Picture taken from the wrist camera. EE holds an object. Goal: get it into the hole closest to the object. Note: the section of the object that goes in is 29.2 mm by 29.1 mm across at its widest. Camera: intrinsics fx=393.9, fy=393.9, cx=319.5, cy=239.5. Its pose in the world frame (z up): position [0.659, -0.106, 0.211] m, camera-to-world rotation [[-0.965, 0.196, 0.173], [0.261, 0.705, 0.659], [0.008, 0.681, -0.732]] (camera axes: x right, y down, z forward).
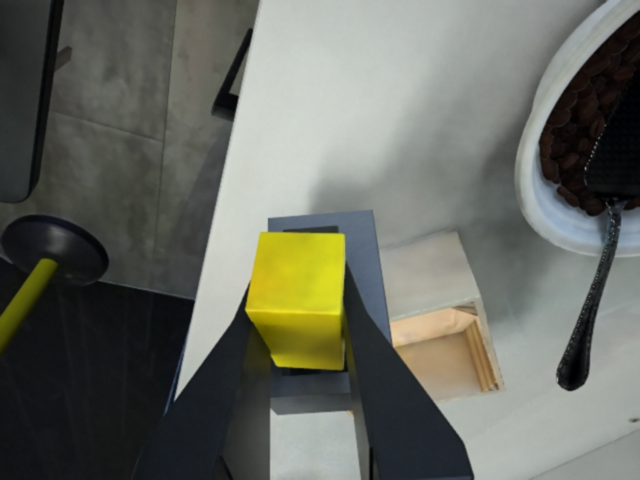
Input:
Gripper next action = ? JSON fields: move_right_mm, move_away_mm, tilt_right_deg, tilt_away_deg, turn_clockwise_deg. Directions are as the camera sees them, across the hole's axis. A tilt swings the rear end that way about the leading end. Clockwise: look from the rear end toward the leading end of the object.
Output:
{"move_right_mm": 0.5, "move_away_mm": 0.1, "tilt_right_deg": 0, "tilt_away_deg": -1, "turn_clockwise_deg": -7}
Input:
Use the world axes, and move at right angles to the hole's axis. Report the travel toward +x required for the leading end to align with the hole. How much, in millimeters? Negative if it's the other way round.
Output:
-0.4
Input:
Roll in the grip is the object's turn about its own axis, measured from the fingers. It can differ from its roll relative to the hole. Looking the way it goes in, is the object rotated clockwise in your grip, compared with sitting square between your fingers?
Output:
Yes
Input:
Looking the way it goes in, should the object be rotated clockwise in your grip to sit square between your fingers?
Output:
No
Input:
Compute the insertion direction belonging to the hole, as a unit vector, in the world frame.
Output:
[0.18, 0.95, -0.25]
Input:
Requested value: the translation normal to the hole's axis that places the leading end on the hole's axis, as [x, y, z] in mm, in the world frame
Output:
[-0.4, 0.0, -0.2]
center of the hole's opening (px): (314, 340)
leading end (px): (312, 335)
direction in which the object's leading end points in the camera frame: [0.08, 0.55, 0.83]
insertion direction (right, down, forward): [0.08, 0.54, 0.84]
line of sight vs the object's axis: 20°
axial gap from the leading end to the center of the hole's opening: 7.1 mm
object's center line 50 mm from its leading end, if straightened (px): (299, 286)
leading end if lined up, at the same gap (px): (313, 335)
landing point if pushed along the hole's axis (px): (314, 340)
